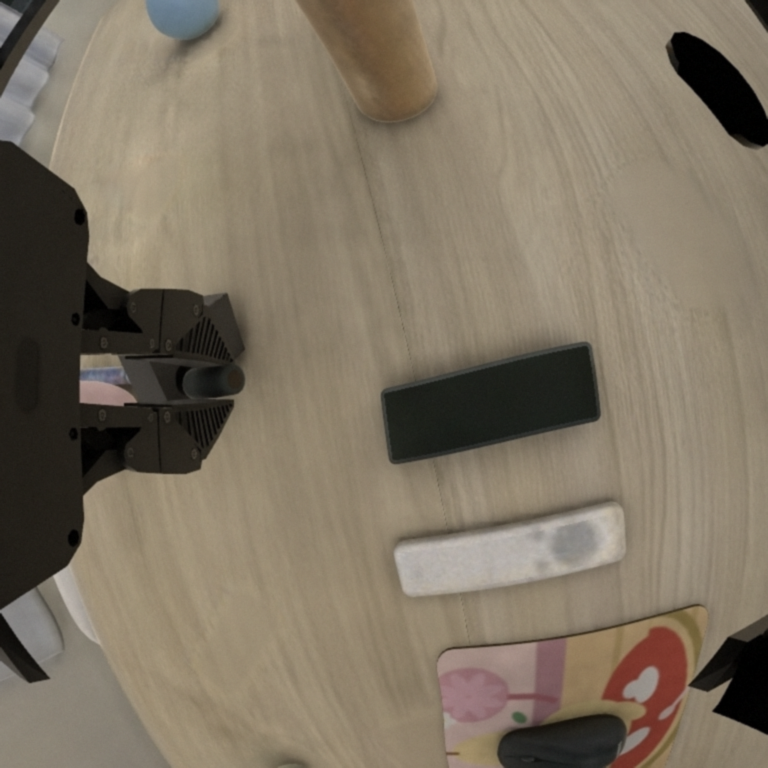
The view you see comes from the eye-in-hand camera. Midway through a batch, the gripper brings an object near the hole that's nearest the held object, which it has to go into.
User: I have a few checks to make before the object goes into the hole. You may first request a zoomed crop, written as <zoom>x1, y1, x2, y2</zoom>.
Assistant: <zoom>150, 290, 300, 440</zoom>
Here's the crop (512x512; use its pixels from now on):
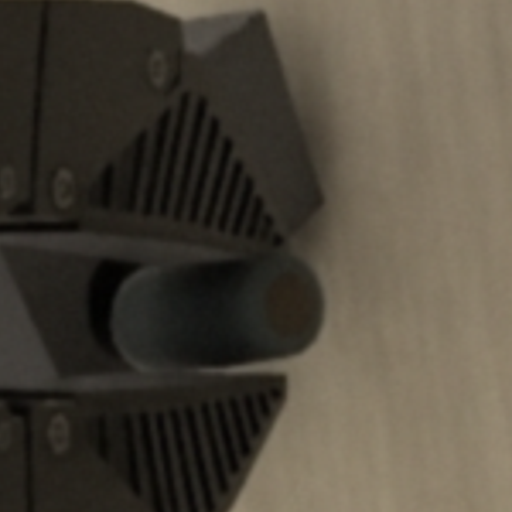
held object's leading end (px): (152, 319)
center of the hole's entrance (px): (124, 304)
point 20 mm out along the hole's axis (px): (207, 304)
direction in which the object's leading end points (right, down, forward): [-0.86, 0.00, 0.51]
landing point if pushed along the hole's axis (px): (122, 319)
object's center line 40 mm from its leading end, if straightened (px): (334, 322)
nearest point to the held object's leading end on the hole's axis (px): (154, 304)

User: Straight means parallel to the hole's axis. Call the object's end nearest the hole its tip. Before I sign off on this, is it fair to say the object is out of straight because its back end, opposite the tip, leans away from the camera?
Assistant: No
